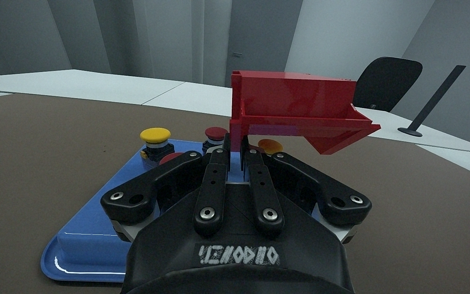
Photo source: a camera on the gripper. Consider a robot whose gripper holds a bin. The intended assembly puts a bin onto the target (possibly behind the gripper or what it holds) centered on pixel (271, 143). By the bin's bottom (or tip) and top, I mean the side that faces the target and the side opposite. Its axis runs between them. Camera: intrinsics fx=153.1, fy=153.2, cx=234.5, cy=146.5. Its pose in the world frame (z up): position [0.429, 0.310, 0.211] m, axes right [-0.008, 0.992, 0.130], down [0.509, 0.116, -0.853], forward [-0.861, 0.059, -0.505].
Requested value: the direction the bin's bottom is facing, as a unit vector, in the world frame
[0.04, 0.09, -0.99]

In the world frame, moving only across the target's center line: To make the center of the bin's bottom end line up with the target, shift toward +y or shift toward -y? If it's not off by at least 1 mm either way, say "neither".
+y
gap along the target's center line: 23 mm

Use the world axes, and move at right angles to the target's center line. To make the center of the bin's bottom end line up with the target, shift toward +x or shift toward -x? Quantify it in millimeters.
Unclear from this view: somewhere between 8 mm -x and 5 mm +x. I'd look again from closer, or from another side.

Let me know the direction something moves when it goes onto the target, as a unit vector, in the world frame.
[0.00, 0.00, -1.00]

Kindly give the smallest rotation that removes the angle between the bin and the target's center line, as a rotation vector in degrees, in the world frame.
[-5, 2, 0]
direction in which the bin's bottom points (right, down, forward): [-0.04, 0.88, 0.48]
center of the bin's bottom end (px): (268, 129)

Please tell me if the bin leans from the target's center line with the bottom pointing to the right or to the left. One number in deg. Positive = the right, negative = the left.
6

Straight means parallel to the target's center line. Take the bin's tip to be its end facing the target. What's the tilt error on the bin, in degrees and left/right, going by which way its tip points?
6° right

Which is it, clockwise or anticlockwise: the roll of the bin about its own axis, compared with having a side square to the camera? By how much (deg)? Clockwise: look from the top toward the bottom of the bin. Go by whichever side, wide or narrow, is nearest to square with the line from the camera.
14 degrees anticlockwise

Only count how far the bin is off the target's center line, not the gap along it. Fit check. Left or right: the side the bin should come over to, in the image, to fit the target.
Right
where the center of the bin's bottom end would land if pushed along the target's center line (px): (264, 142)
